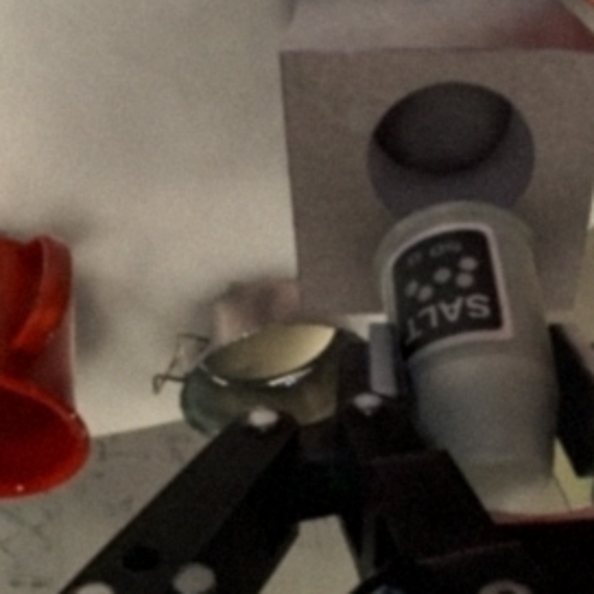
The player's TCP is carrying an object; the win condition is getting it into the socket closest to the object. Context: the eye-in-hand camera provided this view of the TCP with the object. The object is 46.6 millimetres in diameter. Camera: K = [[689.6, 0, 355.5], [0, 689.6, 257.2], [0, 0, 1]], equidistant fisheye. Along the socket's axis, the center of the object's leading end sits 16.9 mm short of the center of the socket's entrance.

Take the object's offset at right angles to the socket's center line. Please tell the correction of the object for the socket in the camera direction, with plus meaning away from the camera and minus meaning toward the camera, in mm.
-22.7 mm

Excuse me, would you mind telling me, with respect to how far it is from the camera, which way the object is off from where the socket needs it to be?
Too far from the camera

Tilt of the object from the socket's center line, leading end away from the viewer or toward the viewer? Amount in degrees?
Toward, 8 degrees

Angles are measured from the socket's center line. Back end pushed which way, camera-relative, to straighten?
Toward the camera.

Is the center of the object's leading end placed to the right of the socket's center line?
No
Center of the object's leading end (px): (456, 263)
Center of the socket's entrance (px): (451, 161)
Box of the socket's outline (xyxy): [366, 81, 534, 233]
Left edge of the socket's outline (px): (369, 178)
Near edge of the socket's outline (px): (436, 83)
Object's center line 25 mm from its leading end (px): (467, 331)
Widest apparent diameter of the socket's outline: 168 px
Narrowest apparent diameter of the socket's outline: 150 px
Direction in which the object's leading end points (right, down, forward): [-0.01, -0.67, 0.74]
